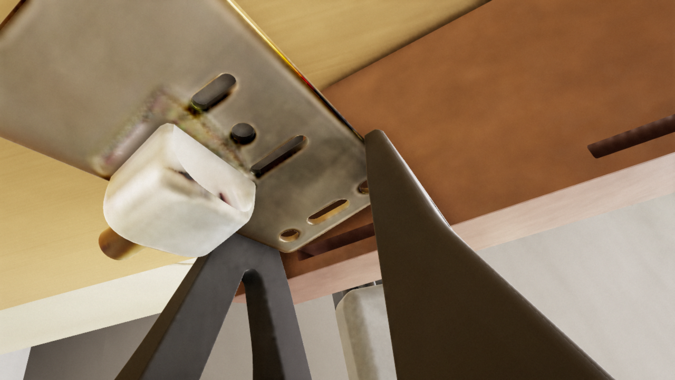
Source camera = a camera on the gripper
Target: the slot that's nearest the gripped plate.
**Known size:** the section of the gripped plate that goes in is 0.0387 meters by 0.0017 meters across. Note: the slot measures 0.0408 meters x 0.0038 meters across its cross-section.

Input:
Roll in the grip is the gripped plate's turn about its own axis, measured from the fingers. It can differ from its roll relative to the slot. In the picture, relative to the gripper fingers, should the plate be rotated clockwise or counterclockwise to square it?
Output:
It should be rotated clockwise.

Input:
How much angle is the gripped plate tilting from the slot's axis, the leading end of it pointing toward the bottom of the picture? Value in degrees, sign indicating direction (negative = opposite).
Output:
6

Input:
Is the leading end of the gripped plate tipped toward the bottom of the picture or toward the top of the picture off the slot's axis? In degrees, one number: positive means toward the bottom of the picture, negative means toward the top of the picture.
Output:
6

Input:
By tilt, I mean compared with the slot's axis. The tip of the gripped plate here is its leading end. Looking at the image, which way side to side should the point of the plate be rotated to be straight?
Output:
Left

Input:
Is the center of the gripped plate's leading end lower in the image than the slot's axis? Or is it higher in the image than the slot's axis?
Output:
higher

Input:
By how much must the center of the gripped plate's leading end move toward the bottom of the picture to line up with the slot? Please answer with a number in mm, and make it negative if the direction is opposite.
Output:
1.8

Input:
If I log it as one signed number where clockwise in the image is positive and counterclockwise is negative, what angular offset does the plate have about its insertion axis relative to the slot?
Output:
-8°

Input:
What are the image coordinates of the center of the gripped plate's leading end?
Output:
[341, 221]

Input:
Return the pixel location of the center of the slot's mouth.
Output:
[357, 234]

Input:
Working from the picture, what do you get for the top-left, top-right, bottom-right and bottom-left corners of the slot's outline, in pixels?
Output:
[296, 249], [424, 204], [428, 216], [298, 261]

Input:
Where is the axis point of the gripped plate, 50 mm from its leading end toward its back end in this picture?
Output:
[162, 103]

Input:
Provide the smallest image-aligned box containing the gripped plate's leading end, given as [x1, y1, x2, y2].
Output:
[290, 184, 400, 254]

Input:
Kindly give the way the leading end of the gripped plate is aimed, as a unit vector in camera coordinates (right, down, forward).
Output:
[0.55, 0.43, 0.72]

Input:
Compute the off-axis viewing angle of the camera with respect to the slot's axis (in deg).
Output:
26°

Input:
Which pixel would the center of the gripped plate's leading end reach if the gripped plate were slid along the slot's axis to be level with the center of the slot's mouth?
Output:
[352, 229]

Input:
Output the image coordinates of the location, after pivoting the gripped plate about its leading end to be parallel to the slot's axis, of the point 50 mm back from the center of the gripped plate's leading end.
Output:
[183, 116]
